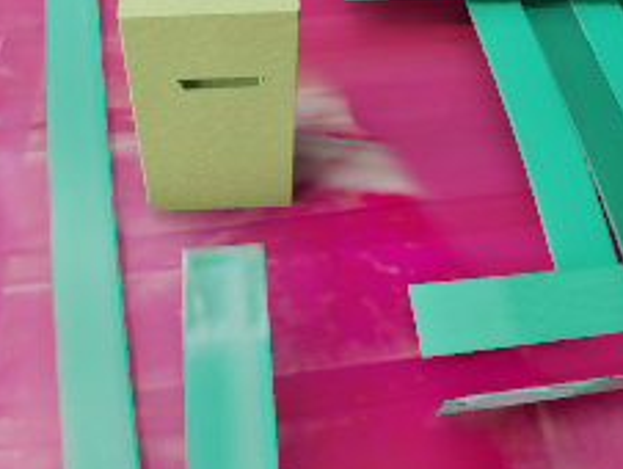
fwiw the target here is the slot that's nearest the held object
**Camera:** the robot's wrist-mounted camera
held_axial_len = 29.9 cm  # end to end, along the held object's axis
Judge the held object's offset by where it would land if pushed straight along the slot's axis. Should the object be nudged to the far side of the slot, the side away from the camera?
No
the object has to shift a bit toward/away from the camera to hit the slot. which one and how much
toward, 14.1 mm
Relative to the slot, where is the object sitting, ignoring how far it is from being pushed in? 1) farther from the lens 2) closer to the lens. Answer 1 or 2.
1
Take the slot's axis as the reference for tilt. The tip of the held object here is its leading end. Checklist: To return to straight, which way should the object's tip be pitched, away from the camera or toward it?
The tip should be pitched 4° away from the camera.
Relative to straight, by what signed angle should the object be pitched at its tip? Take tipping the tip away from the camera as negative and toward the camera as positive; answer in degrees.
-4°
